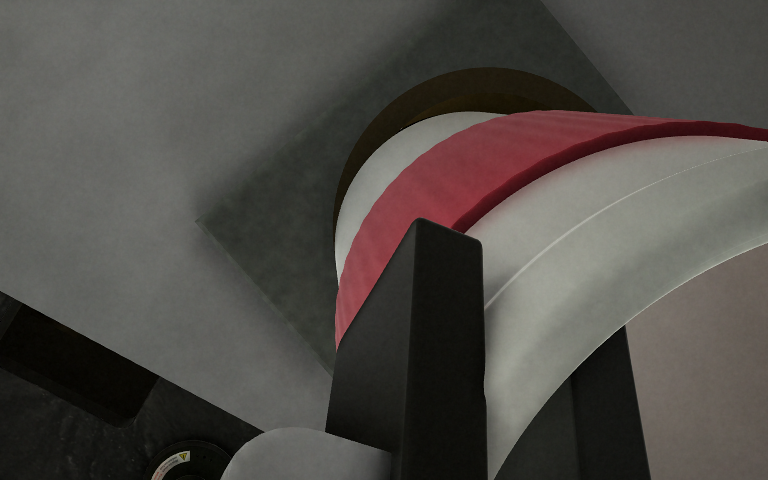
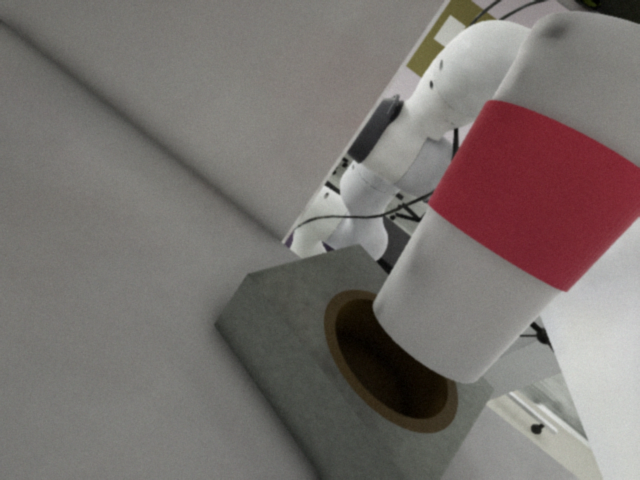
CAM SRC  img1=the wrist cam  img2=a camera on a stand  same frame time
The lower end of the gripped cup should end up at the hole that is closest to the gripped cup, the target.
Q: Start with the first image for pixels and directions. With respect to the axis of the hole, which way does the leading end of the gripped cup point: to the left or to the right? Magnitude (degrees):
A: 1° right
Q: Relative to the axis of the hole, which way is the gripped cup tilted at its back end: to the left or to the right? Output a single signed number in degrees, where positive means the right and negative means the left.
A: -1
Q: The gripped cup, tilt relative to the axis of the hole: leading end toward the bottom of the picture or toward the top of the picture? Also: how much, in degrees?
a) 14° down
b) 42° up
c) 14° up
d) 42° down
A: c
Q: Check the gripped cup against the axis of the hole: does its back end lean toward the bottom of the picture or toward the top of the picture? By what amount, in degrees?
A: 14° down
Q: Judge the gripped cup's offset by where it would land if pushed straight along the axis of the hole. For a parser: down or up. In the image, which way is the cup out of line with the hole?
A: down
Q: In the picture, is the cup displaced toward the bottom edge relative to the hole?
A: Yes
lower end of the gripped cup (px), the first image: (465, 242)
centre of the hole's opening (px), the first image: (494, 229)
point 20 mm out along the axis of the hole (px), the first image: (516, 226)
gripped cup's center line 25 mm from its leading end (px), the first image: (489, 267)
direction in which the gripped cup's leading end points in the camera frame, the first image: [-0.14, -0.22, 0.96]
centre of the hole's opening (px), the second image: (392, 352)
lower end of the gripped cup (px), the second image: (424, 337)
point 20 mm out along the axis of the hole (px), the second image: (415, 331)
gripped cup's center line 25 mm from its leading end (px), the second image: (450, 302)
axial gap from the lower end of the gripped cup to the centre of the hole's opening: 14.6 mm
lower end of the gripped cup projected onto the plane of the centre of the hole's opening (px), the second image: (407, 352)
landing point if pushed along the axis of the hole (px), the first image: (451, 243)
